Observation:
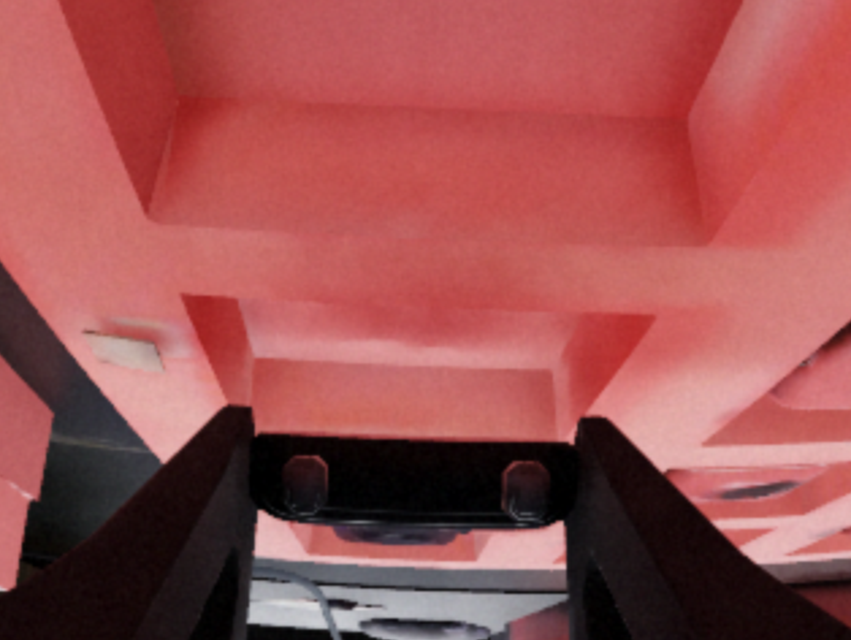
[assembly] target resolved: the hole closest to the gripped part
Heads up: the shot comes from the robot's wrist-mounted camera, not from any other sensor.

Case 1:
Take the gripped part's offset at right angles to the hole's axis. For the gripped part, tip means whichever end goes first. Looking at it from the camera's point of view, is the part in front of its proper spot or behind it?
front

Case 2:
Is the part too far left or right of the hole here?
right

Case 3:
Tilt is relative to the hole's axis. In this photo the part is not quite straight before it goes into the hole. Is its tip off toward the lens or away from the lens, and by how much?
Toward the lens, 14.1°

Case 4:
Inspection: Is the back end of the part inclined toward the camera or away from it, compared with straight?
The back end is inclined 14.1° away from the camera.

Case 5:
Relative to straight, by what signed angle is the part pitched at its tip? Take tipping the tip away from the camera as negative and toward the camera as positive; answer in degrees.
+14.1°
